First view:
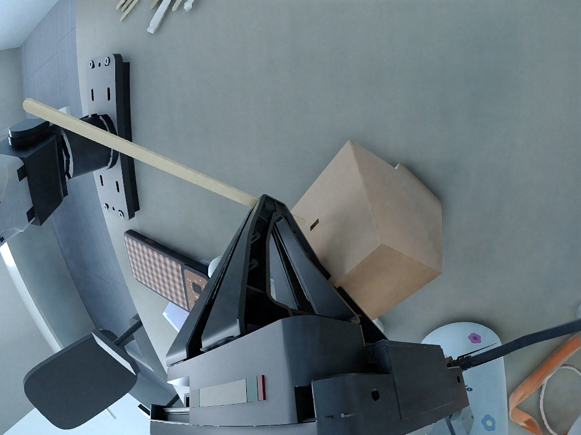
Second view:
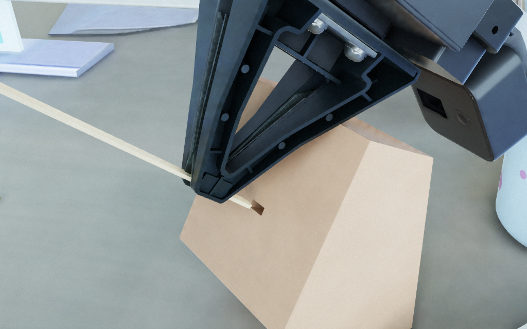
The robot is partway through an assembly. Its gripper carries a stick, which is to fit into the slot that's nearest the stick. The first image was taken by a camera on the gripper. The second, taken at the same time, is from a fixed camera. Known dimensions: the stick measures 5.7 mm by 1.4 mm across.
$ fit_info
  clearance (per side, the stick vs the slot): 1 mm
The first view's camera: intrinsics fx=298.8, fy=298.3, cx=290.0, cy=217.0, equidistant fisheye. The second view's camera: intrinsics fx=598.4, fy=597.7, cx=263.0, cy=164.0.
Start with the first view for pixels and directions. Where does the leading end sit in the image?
(303, 224)

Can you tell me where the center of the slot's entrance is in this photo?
(314, 224)

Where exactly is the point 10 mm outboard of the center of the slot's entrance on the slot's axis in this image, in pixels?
(298, 217)

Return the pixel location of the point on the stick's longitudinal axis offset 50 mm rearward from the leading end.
(218, 187)

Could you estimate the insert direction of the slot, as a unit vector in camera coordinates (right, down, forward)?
[0.85, 0.39, 0.35]

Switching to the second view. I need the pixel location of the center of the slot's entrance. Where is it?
(257, 207)

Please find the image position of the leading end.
(249, 205)

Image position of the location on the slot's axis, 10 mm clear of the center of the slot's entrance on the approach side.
(237, 205)

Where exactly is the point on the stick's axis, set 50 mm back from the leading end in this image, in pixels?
(139, 153)

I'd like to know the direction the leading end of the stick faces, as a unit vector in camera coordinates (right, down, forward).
[0.70, 0.38, 0.60]

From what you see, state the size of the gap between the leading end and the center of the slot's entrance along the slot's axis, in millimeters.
5.6 mm

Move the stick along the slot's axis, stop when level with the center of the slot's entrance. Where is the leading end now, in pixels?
(260, 206)

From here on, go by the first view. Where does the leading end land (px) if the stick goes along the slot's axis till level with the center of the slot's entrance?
(312, 228)

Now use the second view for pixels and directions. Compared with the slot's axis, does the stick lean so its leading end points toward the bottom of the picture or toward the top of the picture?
down

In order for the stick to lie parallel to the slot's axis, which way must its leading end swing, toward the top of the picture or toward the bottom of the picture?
up

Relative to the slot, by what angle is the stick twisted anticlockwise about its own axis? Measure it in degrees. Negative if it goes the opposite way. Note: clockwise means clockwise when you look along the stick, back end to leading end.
-4

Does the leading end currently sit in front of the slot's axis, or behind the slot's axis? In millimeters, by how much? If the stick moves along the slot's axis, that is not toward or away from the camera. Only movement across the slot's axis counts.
in front, 2.0 mm

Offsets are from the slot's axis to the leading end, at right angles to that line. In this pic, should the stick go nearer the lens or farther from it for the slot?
Farther

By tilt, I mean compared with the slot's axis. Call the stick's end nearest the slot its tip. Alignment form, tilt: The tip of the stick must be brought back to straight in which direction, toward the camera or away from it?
The tip must be brought back 3° away from the camera.

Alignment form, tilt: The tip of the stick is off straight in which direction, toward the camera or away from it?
The tip is off straight by 3° toward the camera.

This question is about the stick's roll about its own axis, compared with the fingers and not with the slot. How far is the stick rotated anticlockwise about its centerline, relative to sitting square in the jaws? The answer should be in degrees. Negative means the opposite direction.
0

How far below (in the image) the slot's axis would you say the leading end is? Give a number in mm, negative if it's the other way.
-0.5

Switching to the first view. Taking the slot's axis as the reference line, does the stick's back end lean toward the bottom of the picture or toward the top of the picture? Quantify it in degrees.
down, 1°
